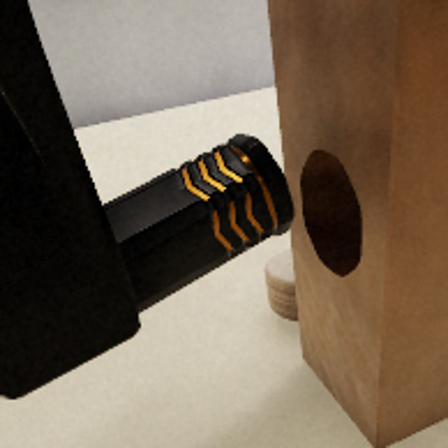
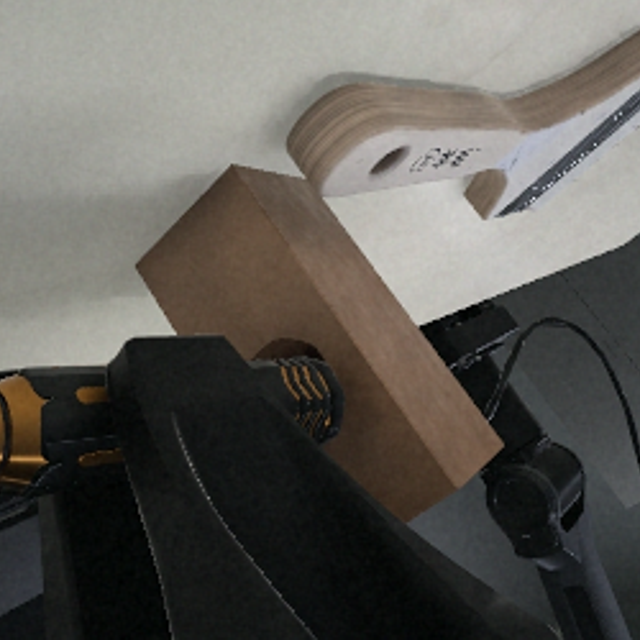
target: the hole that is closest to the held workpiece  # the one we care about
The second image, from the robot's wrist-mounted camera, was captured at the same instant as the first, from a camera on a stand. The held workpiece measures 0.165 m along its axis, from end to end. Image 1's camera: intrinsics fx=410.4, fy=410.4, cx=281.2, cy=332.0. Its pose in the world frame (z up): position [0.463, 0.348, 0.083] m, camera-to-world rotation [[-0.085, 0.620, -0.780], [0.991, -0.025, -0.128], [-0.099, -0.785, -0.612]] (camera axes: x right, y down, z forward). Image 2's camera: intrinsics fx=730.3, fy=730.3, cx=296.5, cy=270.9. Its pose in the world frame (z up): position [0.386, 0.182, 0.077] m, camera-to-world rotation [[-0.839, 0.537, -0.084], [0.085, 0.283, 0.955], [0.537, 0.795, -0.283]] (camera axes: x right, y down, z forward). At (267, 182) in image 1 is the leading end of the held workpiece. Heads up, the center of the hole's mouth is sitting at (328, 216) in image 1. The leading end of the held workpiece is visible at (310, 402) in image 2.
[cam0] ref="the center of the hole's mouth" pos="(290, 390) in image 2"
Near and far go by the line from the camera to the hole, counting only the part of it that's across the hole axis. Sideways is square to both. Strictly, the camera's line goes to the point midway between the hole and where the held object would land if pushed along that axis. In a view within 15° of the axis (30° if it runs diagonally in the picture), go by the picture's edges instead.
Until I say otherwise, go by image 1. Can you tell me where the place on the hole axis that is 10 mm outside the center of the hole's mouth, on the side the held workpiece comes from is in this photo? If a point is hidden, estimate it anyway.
(280, 229)
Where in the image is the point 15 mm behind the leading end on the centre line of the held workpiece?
(199, 220)
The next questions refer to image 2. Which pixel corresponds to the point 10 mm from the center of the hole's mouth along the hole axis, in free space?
(267, 397)
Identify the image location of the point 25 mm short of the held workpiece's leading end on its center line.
(222, 411)
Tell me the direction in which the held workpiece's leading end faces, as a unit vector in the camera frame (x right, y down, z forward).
[0.66, 0.07, 0.75]
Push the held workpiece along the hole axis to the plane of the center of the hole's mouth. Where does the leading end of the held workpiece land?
(329, 396)
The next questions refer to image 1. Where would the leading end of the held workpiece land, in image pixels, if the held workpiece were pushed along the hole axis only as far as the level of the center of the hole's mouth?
(308, 172)
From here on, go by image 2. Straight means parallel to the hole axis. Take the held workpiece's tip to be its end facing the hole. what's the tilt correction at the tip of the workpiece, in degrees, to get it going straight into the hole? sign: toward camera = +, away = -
-10°
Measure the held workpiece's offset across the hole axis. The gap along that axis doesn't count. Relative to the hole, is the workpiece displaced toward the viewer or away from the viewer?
Toward the viewer
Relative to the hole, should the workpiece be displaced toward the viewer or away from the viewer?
Away from the viewer
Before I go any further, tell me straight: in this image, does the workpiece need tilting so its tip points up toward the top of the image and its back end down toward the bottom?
Yes
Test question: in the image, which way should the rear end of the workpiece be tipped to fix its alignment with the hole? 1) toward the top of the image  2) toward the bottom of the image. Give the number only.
2
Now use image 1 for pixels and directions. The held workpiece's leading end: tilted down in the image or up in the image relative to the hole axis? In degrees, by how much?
13° up
